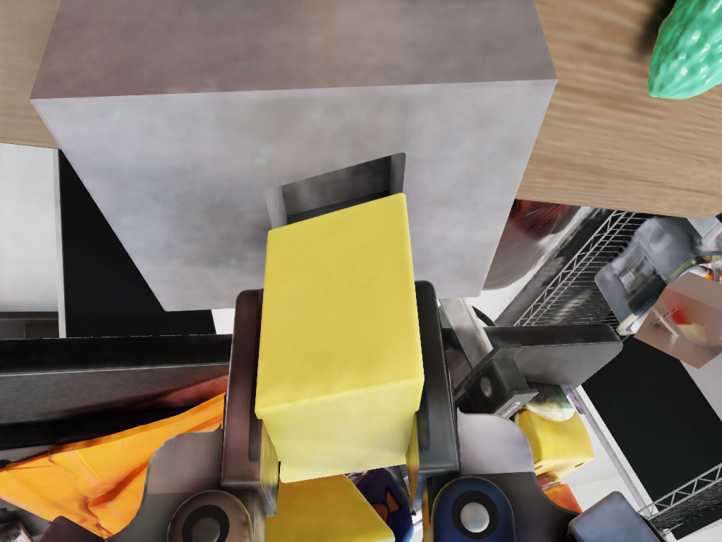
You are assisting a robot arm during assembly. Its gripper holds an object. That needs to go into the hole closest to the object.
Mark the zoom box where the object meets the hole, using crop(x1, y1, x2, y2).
crop(130, 120, 550, 540)
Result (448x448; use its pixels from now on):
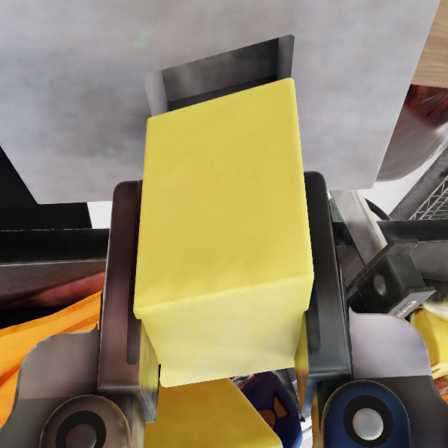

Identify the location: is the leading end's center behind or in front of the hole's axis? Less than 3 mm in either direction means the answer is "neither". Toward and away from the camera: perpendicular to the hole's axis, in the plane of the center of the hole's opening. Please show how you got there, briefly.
Leading end at (222,160), hole at (220,117)
Gap along the axis ≈ 10.5 mm
Pushed straight in, it lands at (220,118)
Its miss has a component of 1.2 px away from the viewer
Scale that way ≈ 2.67 px/mm
Offset = 1.2 / 2.67 = 0.4 mm
So: neither

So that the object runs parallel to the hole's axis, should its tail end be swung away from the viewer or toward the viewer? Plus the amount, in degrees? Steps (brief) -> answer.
If it were straight, the object would be seen about 60° from end-on
It's seen about 54° from end-on
Its tail end leans 60 - 54 = 6° toward the viewer, so its leading end points away from the viewer
So: 6° away

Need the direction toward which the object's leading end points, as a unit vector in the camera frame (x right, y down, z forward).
[-0.05, -0.81, 0.58]

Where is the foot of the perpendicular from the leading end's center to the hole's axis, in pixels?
(221,159)
